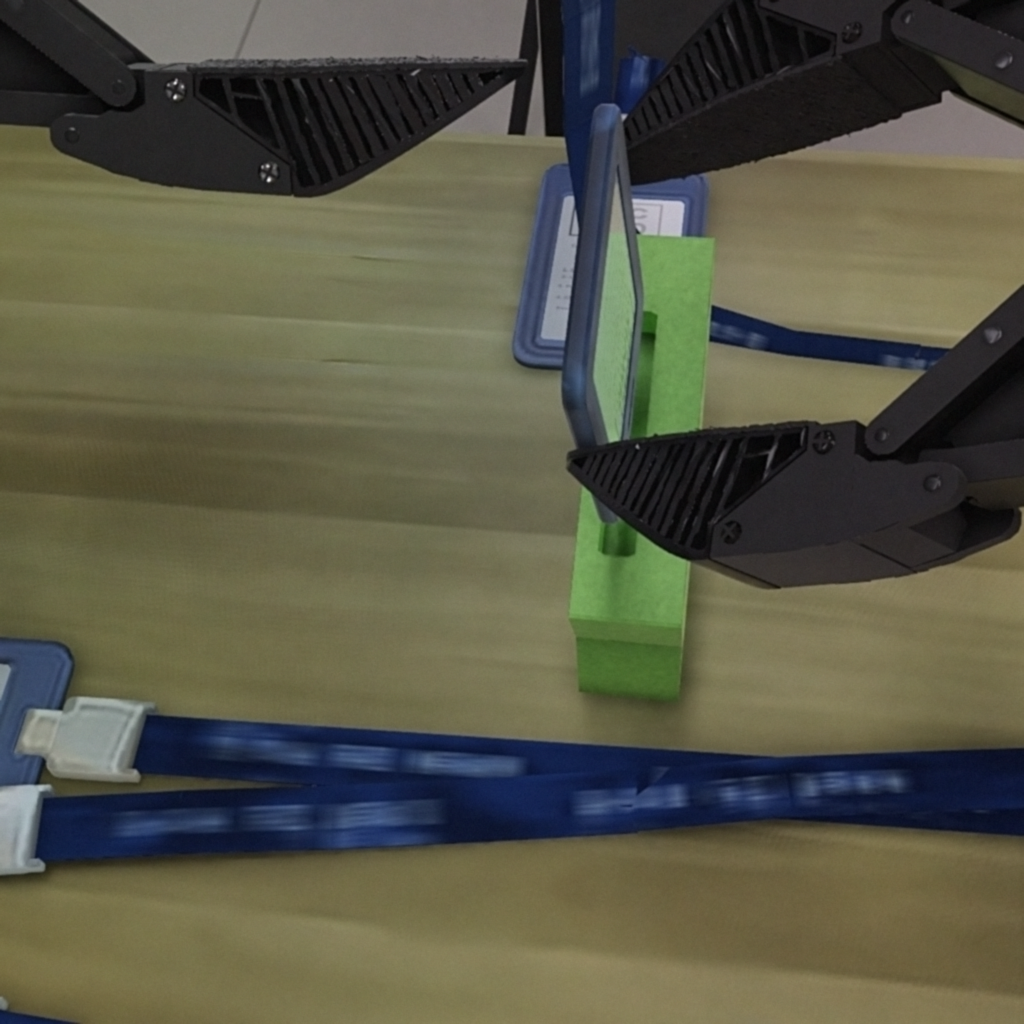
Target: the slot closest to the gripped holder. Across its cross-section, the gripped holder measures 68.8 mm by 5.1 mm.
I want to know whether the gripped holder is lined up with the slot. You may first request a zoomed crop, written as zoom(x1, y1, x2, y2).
zoom(350, 180, 920, 750)
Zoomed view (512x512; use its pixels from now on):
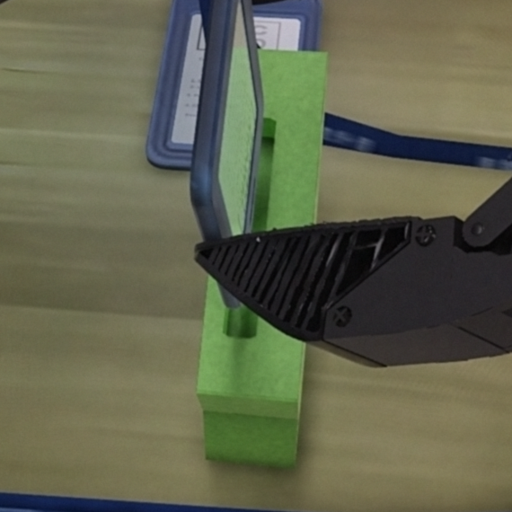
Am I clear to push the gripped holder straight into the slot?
Yes. It's lined up and straight, so push it straight in.
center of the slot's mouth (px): x=250, y=225
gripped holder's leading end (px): x=246, y=208
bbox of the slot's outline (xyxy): [222, 116, 276, 339]
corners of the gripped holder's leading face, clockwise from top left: x=247, y=116, x=263, y=117, x=244, y=302, x=227, y=301
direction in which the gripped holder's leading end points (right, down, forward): [0.14, 0.25, 0.96]
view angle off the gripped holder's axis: 19°
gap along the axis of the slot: 16 mm
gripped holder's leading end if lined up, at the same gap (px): x=248, y=208
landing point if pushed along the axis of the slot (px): x=247, y=224
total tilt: 2°
